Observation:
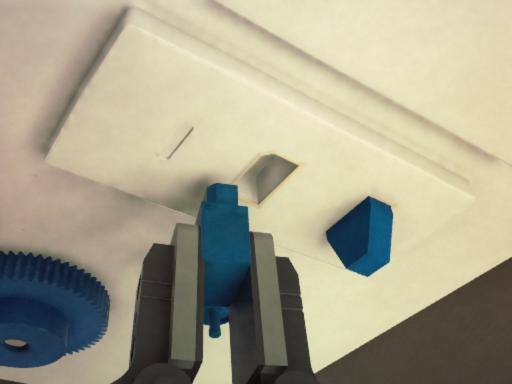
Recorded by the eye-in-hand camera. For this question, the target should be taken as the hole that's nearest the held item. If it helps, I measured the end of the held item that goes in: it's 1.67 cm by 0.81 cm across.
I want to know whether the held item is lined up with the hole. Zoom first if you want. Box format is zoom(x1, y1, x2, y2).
zoom(60, 30, 350, 320)
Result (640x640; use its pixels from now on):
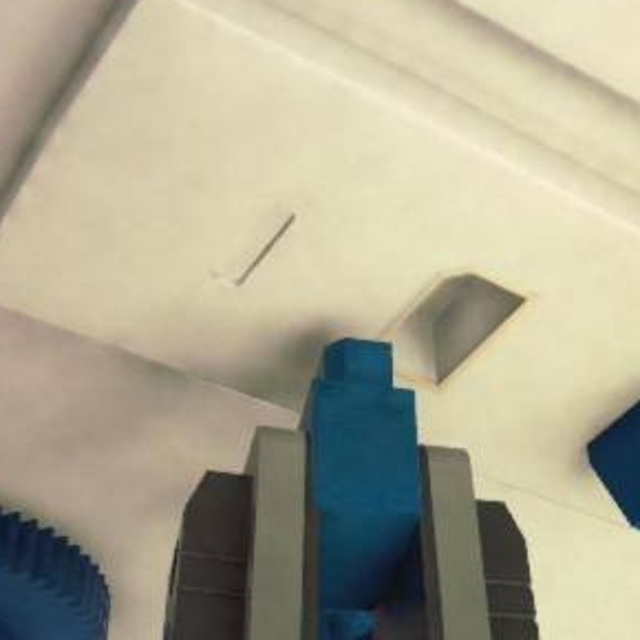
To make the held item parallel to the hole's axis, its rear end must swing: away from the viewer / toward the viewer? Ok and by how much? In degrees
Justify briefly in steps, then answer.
If it were straight, the held item would be seen about 51° from end-on
It's seen about 51° from end-on
Its rear end leans 51 - 51 = 0°
Answer: 0°
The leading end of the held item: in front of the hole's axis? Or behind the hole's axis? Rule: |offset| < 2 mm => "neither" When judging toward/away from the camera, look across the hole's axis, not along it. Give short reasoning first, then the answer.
Leading end at [345, 382], hole at [445, 330]
Gap along the axis ≈ 6.5 mm
Pushed straight in, it lands at [344, 342]
Its miss has a component of 5.9 px away from the viewer
Scale that way ≈ 5.15 px/mm
Offset = 5.9 / 5.15 = 1.1 mm
Answer: neither
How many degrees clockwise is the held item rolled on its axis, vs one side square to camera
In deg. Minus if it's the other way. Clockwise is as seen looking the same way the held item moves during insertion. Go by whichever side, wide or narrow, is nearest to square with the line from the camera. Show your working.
Across its leading end, its midline runs from [314, 378] to [376, 385]
Square to the camera, that would run from [313, 382] to [377, 381]
So it's rolled about 13° clockwise
Answer: +13
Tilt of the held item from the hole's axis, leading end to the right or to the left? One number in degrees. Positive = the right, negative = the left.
0
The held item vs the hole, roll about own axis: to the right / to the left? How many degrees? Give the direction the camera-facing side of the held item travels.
19° left
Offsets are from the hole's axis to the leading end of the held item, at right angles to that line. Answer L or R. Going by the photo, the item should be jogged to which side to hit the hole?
R
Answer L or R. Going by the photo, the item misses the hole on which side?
L
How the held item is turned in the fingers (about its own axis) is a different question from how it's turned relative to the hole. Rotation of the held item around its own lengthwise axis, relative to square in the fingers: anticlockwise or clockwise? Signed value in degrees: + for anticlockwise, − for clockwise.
0
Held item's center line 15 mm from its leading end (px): [347, 481]
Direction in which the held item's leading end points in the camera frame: [-0.05, -0.76, 0.65]
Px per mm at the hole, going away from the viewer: 5.2
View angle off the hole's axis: 49°
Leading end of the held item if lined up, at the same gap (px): [448, 370]
